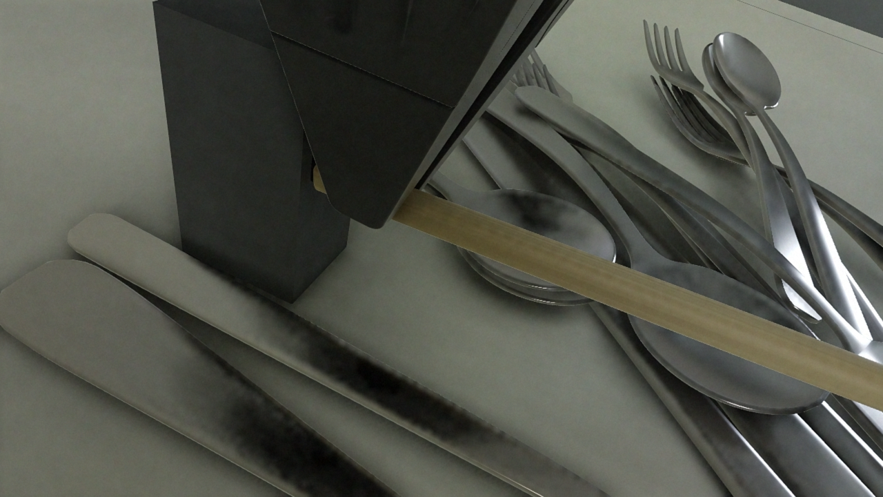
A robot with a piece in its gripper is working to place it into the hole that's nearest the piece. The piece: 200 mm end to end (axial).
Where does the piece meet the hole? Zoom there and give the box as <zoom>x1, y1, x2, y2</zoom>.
<zoom>250, 100, 370, 220</zoom>
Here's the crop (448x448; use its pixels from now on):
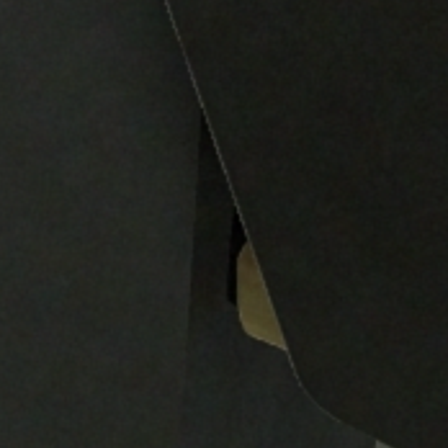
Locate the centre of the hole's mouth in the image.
(270, 224)
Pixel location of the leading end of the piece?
(264, 269)
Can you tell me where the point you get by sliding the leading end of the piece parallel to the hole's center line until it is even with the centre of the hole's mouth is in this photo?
(229, 254)
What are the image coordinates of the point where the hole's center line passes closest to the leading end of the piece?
(304, 239)
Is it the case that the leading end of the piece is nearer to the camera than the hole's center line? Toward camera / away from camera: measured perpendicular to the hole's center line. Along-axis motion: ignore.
Yes
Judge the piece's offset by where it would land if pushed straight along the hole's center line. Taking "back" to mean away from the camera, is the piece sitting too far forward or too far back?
too far forward
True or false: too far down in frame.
True
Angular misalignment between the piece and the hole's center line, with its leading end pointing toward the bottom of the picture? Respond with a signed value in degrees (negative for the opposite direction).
+3
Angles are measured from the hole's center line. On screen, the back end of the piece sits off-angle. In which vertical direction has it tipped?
Up
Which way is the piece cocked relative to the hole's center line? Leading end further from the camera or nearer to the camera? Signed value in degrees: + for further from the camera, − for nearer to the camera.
+7
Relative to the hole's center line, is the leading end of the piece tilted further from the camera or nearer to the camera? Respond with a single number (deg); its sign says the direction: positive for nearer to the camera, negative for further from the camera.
-7
